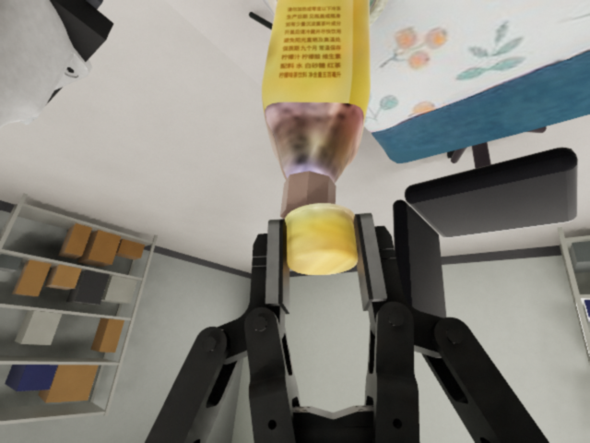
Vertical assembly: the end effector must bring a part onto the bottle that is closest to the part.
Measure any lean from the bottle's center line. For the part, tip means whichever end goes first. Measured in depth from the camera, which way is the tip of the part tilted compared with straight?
Away from the camera

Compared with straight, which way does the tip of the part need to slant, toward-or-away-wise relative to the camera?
Toward the camera

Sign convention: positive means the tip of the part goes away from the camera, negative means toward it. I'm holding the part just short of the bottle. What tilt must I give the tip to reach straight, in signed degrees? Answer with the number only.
-4

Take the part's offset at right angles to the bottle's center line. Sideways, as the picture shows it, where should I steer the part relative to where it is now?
Further left

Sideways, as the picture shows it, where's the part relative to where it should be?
Too far right

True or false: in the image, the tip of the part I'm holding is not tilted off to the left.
False

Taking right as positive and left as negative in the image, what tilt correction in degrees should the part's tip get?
7°

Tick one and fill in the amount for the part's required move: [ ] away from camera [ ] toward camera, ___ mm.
Away from camera, 7 mm
